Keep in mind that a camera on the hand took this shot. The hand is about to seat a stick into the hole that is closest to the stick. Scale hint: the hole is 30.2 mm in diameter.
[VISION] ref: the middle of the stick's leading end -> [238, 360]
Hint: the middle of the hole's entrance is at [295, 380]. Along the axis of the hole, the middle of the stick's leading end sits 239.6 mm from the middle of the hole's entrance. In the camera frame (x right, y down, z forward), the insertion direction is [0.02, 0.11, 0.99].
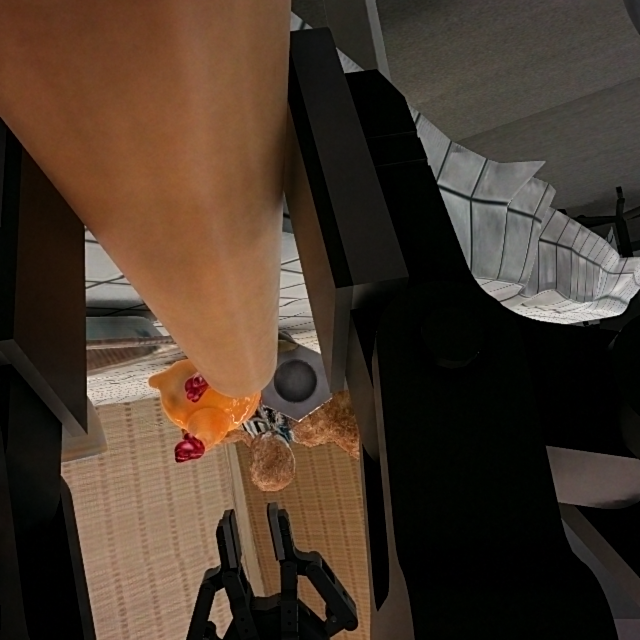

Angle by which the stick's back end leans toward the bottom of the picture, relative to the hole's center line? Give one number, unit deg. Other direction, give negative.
-6
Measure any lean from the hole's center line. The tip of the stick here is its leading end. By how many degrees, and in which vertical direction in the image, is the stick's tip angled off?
6° down
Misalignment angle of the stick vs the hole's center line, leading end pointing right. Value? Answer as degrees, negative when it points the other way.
-5
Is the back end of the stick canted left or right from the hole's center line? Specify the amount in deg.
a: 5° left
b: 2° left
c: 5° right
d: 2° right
c
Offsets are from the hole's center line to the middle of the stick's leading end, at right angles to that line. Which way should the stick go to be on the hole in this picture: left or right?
right
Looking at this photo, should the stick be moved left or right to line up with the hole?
It should be moved right.
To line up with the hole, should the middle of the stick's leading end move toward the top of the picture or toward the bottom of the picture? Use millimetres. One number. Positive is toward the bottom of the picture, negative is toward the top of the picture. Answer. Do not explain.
+3
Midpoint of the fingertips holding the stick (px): [171, 147]
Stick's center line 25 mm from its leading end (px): [235, 348]
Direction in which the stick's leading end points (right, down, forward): [-0.07, 0.21, 0.98]
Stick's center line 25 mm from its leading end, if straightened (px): [228, 356]
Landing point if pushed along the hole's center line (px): [286, 376]
